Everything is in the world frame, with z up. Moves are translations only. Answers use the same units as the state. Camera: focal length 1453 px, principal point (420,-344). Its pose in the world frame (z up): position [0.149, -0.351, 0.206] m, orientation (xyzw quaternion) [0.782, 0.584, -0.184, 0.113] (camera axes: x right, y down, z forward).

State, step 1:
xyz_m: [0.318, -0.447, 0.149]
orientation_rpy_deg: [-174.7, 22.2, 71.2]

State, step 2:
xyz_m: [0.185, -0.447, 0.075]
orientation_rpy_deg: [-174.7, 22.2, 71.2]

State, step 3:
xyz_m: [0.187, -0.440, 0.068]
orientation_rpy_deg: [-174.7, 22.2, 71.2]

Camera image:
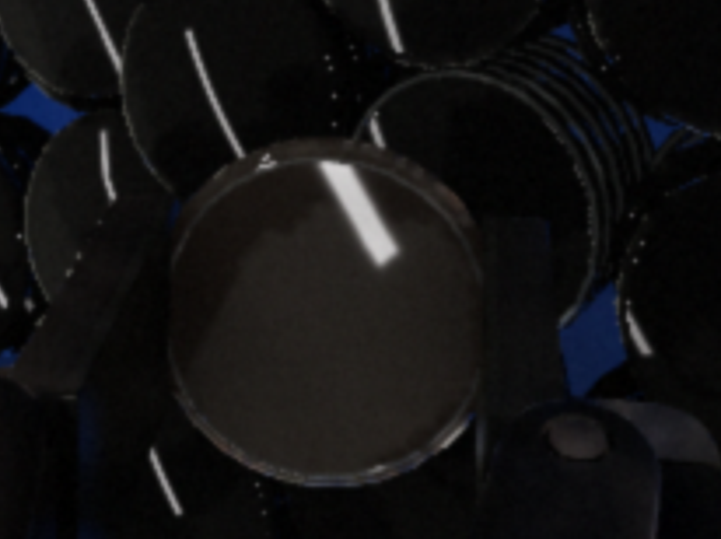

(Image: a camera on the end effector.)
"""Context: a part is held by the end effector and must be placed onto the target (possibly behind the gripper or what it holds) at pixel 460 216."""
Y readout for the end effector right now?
-0.440 m
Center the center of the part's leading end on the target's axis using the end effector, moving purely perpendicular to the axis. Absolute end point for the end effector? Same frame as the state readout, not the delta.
[0.189, -0.440, 0.068]
